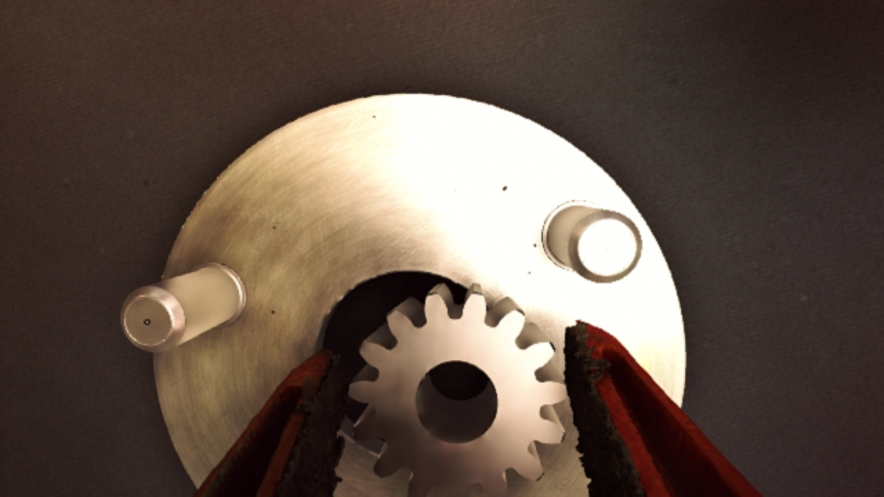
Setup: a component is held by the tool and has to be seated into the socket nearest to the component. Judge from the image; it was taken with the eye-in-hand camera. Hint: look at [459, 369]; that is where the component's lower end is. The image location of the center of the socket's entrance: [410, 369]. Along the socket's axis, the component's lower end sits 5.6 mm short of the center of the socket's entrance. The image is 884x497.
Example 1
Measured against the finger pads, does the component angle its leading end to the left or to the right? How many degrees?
0 degrees
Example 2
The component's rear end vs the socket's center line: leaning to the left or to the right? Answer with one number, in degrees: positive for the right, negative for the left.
-1
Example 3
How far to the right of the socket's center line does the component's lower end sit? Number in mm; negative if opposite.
+12.1
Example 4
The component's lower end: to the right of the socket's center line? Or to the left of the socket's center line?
Right
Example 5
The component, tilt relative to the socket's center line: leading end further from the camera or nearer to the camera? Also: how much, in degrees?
Further, 7 degrees
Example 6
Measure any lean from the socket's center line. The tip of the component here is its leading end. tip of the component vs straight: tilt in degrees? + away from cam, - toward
+7°
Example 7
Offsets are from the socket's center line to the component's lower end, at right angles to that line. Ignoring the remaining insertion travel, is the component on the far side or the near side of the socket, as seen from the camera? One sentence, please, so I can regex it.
It is on the near side.
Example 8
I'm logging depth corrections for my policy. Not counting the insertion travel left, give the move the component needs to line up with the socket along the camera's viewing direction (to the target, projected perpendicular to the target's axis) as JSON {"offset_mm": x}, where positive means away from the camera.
{"offset_mm": 5.0}
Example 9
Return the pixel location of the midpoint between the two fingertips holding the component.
[455, 377]
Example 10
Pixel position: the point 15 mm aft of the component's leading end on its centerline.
[458, 386]
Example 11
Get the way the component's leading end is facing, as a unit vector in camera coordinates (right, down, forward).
[0.06, 0.00, 1.00]
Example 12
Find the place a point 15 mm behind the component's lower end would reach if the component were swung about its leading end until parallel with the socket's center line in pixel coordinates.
[458, 395]
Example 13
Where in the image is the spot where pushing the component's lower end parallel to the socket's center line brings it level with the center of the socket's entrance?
[460, 361]
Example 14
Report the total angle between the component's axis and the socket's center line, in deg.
7 degrees
